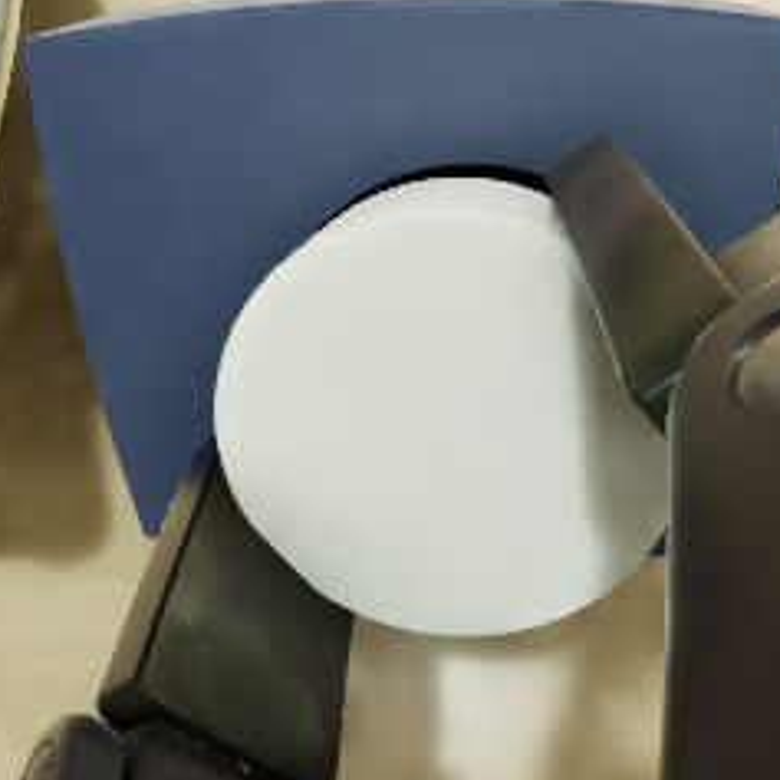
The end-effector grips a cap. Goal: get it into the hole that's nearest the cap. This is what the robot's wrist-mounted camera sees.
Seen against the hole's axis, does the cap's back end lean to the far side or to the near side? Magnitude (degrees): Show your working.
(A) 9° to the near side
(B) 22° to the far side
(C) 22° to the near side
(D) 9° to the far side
Leading end at [462, 381]
10 mm back along its center line: [452, 421]
If it were straight, that would be at [459, 436]
The difference has a component of 13.3 px to the near side
At about 8.34 px/mm, that's 13.3 / 8.34 = 1.6 mm
Its back end leans asin(1.6 / 10) = 9° that way, so its leading end points to the far side
So: A

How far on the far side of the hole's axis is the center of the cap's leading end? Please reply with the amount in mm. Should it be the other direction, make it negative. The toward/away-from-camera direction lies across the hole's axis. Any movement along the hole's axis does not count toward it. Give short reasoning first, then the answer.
Leading end at [462, 381], hole at [472, 354]
Gap along the axis ≈ 6.1 mm
Pushed straight in, it lands at [464, 352]
Its miss has a component of 1.7 px to the near side
Scale that way ≈ 7.49 px/mm
Offset = 1.7 / 7.49 = 0.2 mm
So: -0.2

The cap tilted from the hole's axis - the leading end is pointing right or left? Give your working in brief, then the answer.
Leading end at [462, 381]
10 mm back along its center line: [452, 421]
If it were straight, that would be at [459, 436]
The difference has a component of 7.3 px left
At about 10.35 px/mm, that's 7.3 / 10.35 = 0.7 mm
Its back end leans asin(0.7 / 10) = 4° that way, so its leading end points right
So: right

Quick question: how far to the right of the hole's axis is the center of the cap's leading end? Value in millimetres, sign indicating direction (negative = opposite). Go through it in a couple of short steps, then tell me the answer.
Leading end at [462, 381], hole at [472, 354]
Gap along the axis ≈ 6.1 mm
Pushed straight in, it lands at [464, 352]
Its miss has a component of 8.1 px left
Scale that way ≈ 8.7 px/mm
Offset = 8.1 / 8.7 = 0.9 mm
So: -0.9
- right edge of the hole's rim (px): [664, 366]
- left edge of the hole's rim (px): [279, 344]
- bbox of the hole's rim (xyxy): [280, 163, 666, 502]
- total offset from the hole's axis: 1.0 mm
